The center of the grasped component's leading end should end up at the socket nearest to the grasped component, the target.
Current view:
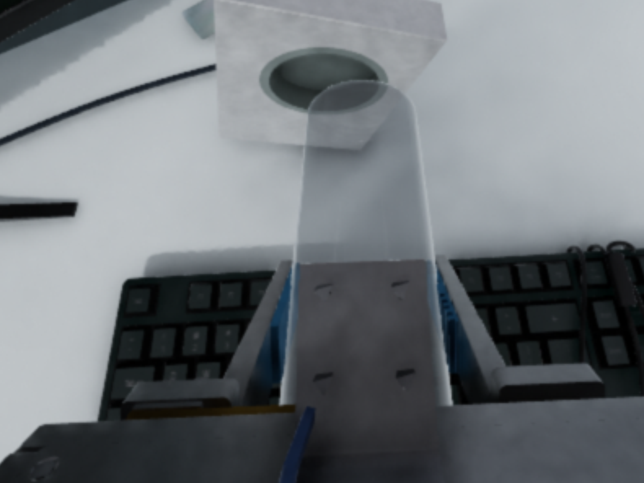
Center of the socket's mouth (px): [325, 85]
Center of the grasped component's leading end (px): [361, 110]
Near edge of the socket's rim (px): [322, 53]
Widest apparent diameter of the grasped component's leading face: 99 px
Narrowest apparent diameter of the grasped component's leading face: 59 px
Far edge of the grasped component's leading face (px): [360, 137]
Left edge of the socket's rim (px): [269, 86]
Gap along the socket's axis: 14.0 mm
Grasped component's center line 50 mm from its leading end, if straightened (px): [364, 195]
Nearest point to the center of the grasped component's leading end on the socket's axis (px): [324, 107]
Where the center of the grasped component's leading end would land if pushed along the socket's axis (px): [361, 90]

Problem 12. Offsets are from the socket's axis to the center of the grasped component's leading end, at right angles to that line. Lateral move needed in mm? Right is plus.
-21.4 mm

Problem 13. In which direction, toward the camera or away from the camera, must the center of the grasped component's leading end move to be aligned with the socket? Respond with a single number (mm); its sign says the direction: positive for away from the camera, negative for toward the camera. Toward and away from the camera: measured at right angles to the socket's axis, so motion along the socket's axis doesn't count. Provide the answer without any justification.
-4.9

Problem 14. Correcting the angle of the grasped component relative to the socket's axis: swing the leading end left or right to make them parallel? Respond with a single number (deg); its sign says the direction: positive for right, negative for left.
-1

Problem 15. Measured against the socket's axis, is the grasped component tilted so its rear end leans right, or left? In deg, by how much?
Left, 1 degree

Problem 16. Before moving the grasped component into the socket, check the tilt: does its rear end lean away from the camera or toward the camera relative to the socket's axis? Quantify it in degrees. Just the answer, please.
Toward, 9 degrees

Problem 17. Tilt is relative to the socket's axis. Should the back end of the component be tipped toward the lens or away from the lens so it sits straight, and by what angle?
Away from the lens, 9°
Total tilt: 9 degrees
